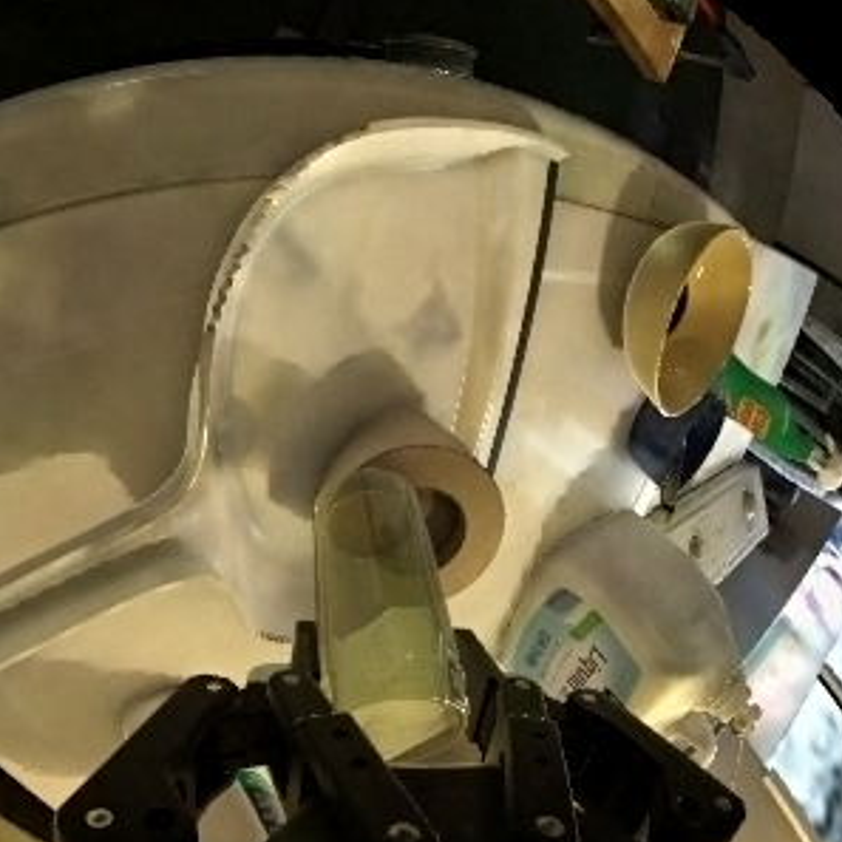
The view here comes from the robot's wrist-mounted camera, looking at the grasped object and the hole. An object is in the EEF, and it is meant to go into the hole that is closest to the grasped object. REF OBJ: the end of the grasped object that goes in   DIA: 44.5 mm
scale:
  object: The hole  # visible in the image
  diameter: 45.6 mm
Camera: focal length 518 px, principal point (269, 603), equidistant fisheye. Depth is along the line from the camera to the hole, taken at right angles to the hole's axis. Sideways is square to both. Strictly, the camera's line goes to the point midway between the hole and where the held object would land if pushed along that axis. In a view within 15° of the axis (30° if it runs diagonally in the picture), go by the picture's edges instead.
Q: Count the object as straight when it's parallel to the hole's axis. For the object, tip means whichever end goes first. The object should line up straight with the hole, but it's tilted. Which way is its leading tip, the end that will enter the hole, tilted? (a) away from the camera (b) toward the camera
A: b
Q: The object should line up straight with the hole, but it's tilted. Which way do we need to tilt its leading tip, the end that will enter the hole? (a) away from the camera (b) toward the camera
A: a
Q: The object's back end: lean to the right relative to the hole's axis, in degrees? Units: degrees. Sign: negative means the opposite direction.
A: -5
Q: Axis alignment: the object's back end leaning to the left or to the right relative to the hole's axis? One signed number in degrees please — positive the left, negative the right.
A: 5
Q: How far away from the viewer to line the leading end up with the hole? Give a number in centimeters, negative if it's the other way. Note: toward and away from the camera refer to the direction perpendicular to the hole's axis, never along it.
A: 2.1
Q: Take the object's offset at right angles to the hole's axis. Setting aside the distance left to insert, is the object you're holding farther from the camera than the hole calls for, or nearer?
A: Nearer
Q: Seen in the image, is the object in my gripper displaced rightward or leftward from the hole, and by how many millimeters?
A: Leftward, 18 mm
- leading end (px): (366, 511)
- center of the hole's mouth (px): (417, 534)
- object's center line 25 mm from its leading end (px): (372, 552)
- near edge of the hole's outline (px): (403, 490)
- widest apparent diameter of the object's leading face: 106 px
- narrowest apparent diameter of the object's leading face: 84 px
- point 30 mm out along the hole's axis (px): (432, 572)
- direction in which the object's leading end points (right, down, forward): [0.04, -0.74, 0.67]
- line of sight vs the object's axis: 38°
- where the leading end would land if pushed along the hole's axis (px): (364, 506)
